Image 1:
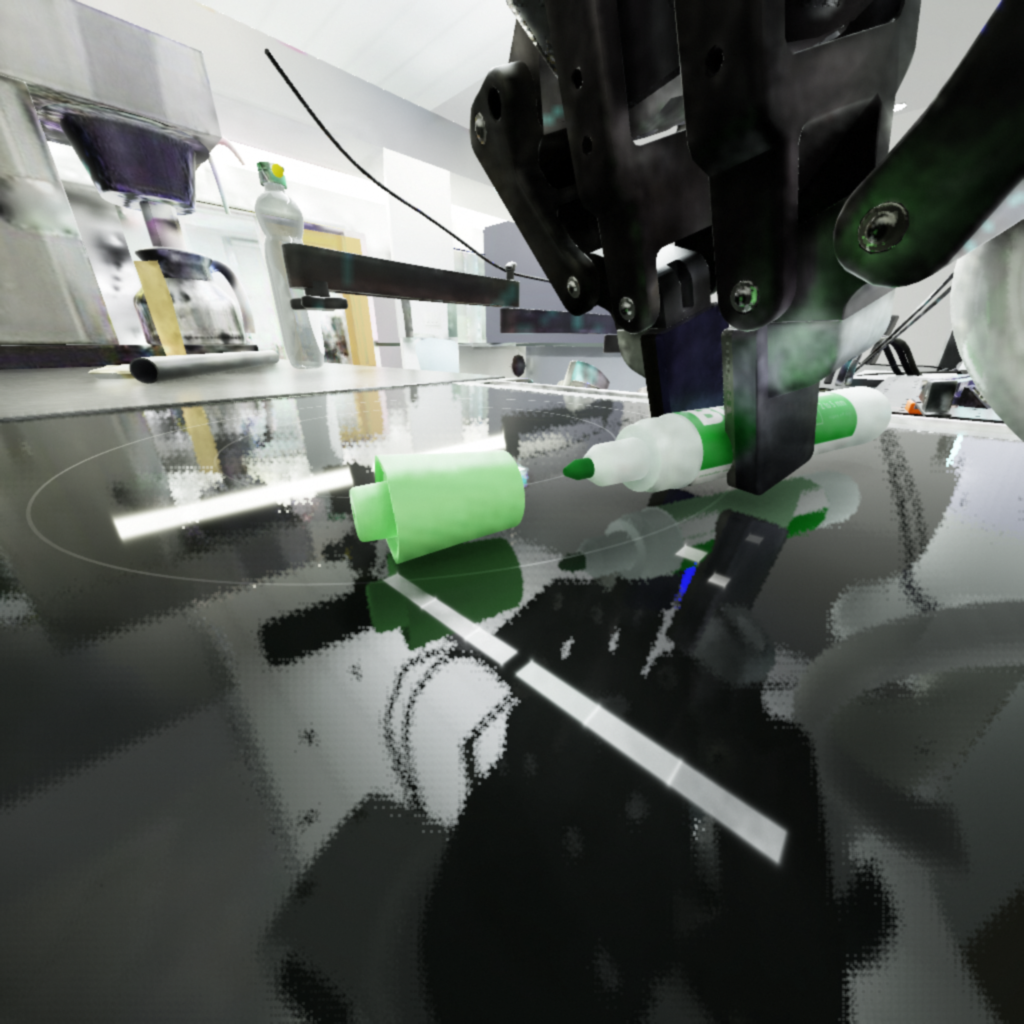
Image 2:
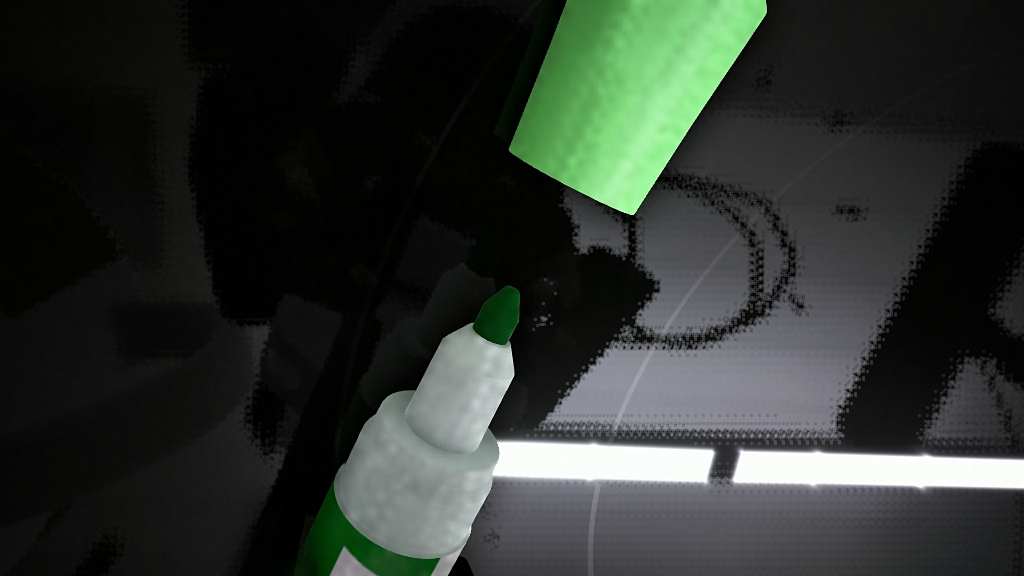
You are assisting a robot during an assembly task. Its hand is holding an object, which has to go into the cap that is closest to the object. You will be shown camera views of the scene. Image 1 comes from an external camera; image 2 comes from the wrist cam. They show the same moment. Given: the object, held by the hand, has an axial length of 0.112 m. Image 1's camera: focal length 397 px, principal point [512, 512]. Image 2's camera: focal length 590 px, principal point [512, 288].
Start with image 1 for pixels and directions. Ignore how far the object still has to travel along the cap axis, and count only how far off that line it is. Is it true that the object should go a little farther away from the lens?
Yes

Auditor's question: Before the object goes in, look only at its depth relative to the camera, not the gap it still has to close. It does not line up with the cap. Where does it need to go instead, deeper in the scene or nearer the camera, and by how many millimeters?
Deeper in the scene, 1.3 mm

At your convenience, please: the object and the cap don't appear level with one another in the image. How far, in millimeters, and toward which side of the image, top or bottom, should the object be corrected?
Toward the bottom, 1.4 mm
